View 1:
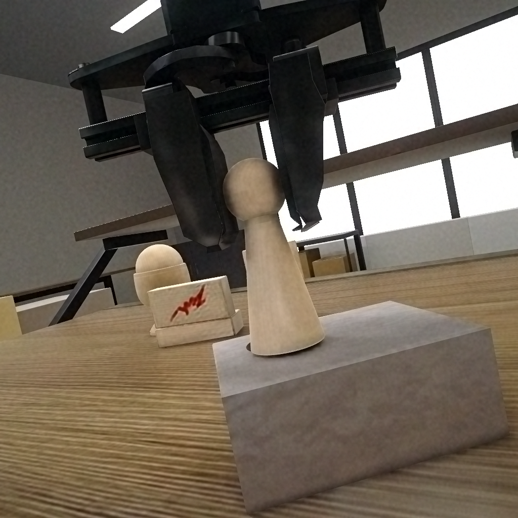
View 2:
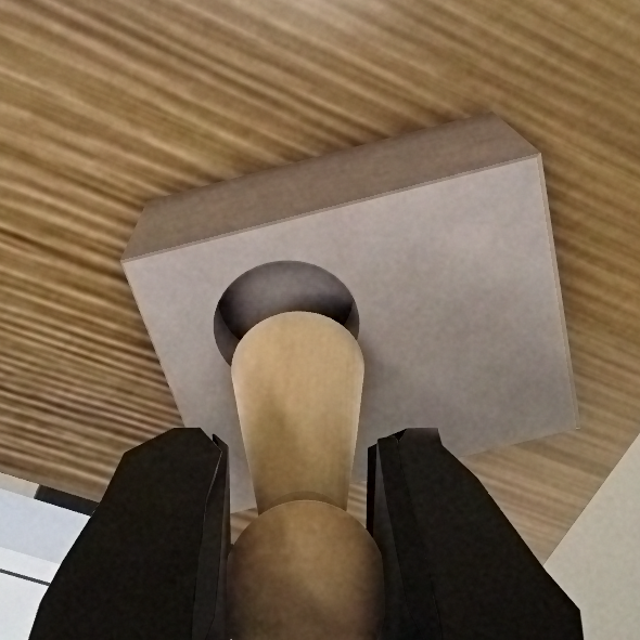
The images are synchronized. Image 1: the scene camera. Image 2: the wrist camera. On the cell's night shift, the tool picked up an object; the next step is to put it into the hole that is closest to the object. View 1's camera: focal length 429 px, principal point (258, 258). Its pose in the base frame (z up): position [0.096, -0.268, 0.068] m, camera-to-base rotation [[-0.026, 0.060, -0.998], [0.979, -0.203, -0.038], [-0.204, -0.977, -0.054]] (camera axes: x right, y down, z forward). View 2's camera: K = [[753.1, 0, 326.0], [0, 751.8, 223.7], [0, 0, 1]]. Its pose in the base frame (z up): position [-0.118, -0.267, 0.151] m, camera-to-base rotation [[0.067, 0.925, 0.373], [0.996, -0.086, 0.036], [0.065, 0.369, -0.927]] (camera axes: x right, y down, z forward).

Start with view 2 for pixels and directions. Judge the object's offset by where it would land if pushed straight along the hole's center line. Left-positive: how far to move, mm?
1.7 mm

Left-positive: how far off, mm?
-1.7 mm

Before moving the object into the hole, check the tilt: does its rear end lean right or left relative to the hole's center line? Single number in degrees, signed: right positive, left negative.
-1

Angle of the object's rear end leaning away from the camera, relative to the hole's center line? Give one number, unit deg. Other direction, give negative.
-1

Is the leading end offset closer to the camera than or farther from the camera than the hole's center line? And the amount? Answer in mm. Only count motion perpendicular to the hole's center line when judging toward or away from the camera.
8.6 mm farther

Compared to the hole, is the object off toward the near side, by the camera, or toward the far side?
Toward the far side, 8.6 mm.

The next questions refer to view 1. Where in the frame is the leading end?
(287, 343)

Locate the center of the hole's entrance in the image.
(283, 339)

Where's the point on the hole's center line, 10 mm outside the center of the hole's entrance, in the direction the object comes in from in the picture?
(277, 311)

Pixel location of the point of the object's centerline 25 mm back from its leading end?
(271, 267)

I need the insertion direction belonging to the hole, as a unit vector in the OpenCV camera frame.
[0.20, 0.98, 0.05]

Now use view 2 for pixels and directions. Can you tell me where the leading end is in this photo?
(298, 369)

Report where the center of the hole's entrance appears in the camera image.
(286, 326)

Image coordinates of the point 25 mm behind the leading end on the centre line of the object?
(300, 456)

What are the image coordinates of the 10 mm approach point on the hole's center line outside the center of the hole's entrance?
(287, 356)

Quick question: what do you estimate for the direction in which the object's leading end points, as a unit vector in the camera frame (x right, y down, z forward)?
[-0.05, -0.36, 0.93]

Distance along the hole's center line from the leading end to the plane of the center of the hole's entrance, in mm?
0.8 mm

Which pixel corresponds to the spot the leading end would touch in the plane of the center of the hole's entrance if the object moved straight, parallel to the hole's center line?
(297, 367)

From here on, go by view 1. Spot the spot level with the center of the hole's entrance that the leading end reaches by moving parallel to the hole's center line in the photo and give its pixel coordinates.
(288, 345)
